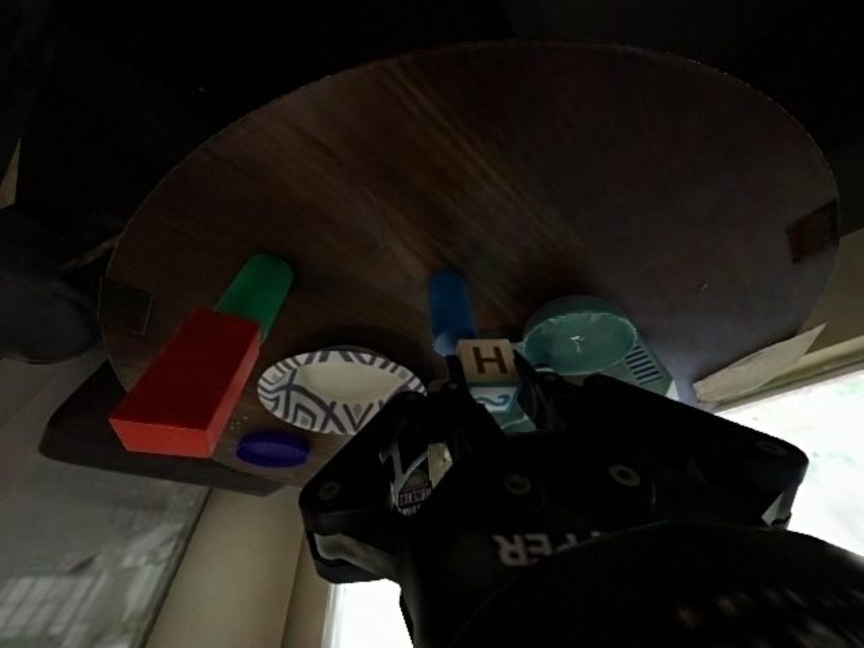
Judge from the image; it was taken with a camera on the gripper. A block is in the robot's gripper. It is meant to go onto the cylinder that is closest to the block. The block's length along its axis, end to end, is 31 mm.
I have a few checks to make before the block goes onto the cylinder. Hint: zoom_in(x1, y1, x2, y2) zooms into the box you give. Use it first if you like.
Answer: zoom_in(410, 300, 550, 440)
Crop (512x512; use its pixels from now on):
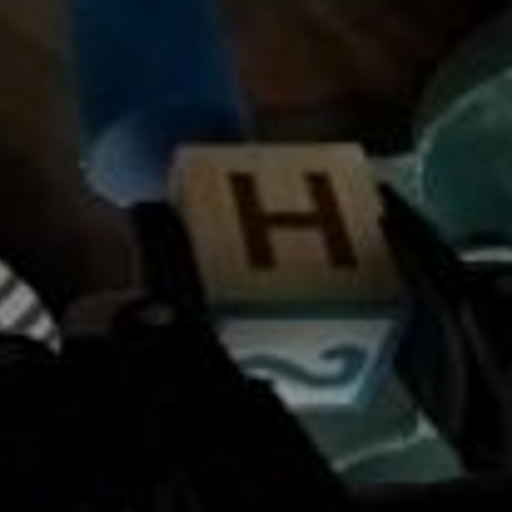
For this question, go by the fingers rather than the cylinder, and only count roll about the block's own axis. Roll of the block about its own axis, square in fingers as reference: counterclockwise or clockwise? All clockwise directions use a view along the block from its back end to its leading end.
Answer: Clockwise
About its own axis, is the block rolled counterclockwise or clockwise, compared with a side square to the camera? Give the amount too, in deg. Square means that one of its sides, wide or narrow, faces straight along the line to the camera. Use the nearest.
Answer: Clockwise, 19.3°
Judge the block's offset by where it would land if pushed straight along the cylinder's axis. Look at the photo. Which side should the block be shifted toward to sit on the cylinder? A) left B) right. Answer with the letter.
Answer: A
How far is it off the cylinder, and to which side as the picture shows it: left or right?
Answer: 12.1 mm to the right
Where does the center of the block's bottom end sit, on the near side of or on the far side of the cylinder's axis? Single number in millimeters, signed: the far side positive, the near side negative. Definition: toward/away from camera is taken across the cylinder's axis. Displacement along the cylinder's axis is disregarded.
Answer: +4.5
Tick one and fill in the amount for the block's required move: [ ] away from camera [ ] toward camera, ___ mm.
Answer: Toward camera, 4.5 mm
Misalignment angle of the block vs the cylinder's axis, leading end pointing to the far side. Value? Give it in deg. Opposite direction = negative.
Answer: +1.0
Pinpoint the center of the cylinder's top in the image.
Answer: [168, 161]
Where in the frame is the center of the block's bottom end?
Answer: [250, 200]
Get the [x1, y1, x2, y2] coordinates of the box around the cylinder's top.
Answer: [83, 103, 253, 212]
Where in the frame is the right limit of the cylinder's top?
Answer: [253, 144]
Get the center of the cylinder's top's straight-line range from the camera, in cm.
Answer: 17.5 cm
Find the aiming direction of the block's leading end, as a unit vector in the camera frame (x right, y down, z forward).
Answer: [-0.07, -0.70, 0.71]
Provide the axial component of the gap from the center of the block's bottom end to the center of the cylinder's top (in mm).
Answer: 8.2 mm
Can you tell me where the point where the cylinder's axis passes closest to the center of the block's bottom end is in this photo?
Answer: [175, 198]
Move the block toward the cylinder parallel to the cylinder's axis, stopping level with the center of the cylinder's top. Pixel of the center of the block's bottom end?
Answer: [241, 163]
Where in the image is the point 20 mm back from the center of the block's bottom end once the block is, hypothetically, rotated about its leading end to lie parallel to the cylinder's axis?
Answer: [275, 302]
